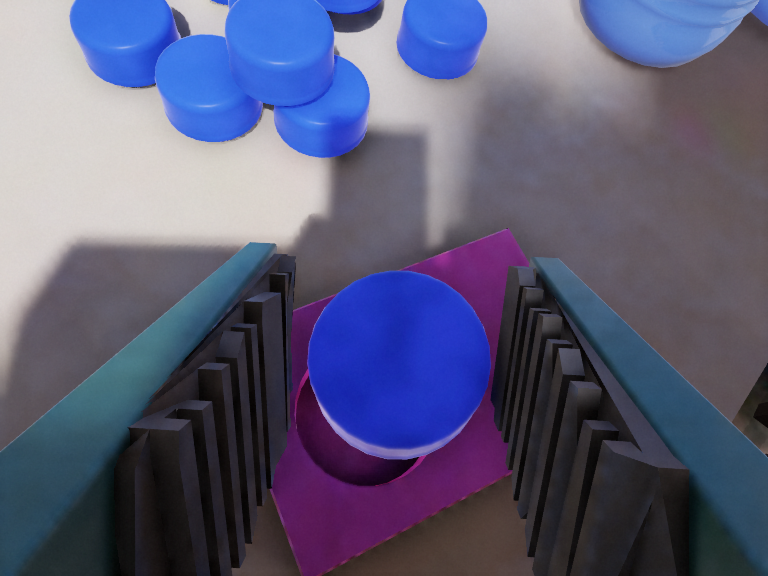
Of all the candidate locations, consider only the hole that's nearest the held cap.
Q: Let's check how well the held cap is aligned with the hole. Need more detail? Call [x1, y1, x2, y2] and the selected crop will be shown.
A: [210, 236, 550, 576]
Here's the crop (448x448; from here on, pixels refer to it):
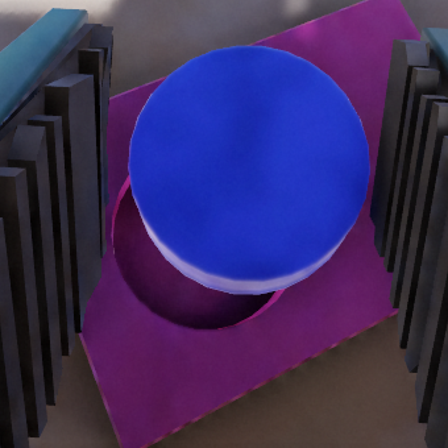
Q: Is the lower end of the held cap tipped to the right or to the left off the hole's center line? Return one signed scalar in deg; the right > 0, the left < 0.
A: 7
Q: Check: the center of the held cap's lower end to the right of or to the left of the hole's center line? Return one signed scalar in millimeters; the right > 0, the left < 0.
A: 2
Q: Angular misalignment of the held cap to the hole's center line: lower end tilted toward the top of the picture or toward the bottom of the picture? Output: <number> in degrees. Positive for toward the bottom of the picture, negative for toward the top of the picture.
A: 1
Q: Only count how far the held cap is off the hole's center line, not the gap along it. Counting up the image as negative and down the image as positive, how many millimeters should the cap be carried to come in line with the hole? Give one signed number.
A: +2 mm
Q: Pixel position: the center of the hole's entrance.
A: (209, 226)
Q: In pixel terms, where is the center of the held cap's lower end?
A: (246, 179)
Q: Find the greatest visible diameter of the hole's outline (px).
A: 196
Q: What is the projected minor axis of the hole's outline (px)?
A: 190
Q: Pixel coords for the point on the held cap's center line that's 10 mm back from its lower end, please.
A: (248, 160)
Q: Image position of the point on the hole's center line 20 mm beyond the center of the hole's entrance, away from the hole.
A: (223, 205)
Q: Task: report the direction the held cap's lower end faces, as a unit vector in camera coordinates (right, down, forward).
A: [0.00, 0.39, 0.92]
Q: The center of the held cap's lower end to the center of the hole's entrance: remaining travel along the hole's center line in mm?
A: Unclear when looking along the axis: about 20 to 32 mm. A look from the side would settle it.
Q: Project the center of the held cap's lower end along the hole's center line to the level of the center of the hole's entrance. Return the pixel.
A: (222, 213)
